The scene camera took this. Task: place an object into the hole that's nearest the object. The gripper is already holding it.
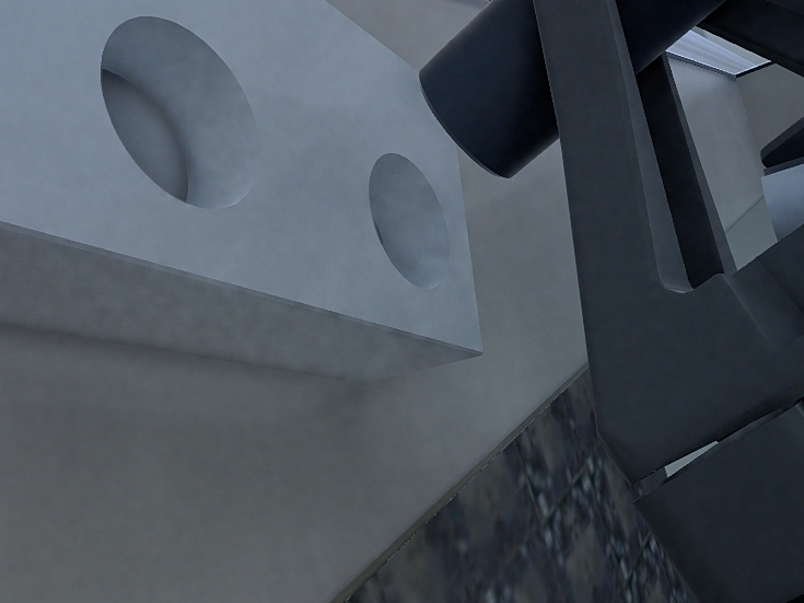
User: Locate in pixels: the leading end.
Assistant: x=464, y=125
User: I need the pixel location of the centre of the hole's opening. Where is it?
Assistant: x=412, y=220
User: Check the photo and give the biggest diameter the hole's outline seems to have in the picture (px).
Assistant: 142 px
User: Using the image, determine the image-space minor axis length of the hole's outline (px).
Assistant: 69 px
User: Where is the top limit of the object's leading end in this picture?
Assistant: x=421, y=70
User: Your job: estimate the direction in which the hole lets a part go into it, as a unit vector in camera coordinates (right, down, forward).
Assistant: [-0.82, 0.23, 0.53]
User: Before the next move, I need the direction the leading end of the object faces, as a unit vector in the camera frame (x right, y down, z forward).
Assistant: [-0.70, 0.55, 0.45]
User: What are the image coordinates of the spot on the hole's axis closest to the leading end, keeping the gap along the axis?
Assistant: x=477, y=196
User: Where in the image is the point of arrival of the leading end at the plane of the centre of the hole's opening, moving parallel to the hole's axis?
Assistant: x=400, y=153
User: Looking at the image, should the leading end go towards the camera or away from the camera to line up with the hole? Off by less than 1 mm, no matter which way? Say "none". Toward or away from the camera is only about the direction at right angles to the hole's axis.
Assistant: Towards
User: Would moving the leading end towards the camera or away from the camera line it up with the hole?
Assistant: Towards
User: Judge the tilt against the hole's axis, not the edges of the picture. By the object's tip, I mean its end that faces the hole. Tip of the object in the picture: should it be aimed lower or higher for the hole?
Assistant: higher
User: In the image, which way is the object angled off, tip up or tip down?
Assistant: Tip down
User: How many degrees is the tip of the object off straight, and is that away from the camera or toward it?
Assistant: 7°, toward the camera
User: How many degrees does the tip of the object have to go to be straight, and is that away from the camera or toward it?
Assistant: 7°, away from the camera
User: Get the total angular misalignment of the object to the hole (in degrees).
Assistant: 20 degrees
